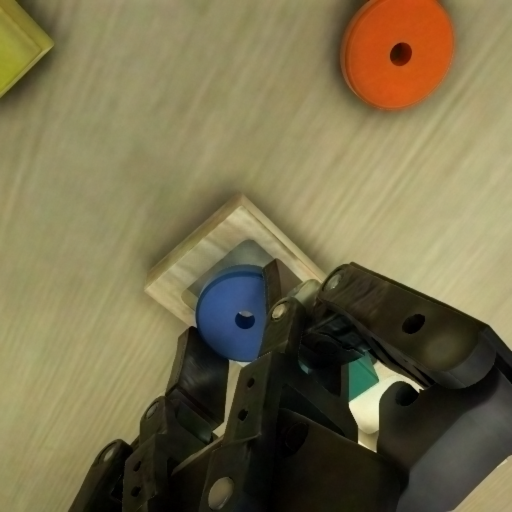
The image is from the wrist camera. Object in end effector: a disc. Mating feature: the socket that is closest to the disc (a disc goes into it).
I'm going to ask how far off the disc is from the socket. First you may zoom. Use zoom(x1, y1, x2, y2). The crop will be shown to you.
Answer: zoom(130, 210, 360, 440)
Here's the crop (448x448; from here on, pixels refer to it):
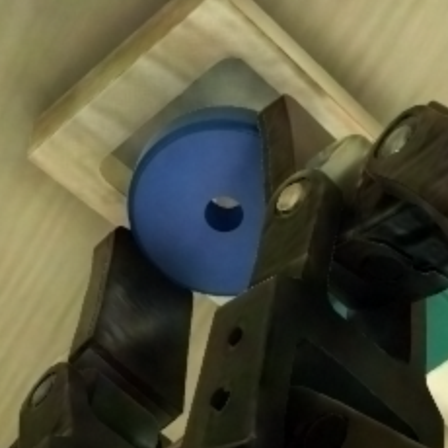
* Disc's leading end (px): (227, 190)
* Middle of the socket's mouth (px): (225, 167)
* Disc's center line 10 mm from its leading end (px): (223, 213)
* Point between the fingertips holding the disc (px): (225, 197)
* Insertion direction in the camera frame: [-0.09, -0.49, 0.87]
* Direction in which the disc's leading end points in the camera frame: [0.06, -0.34, 0.94]
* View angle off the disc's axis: 26 degrees
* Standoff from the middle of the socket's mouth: 10.6 mm
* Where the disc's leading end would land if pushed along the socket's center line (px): (223, 161)
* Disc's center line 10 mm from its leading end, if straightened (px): (231, 221)
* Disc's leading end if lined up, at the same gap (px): (229, 197)
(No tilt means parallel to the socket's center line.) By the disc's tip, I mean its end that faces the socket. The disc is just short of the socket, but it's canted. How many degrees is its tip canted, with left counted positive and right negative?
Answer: -7°
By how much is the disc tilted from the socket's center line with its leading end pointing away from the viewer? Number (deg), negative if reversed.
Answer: 10
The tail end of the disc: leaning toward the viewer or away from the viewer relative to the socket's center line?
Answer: Toward
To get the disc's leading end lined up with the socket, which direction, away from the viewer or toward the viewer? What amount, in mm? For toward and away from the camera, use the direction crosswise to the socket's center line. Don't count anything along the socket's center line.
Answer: Away, 1.6 mm
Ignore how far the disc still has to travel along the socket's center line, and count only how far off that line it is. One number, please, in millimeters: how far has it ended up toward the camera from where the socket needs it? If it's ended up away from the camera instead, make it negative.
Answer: +1.6 mm
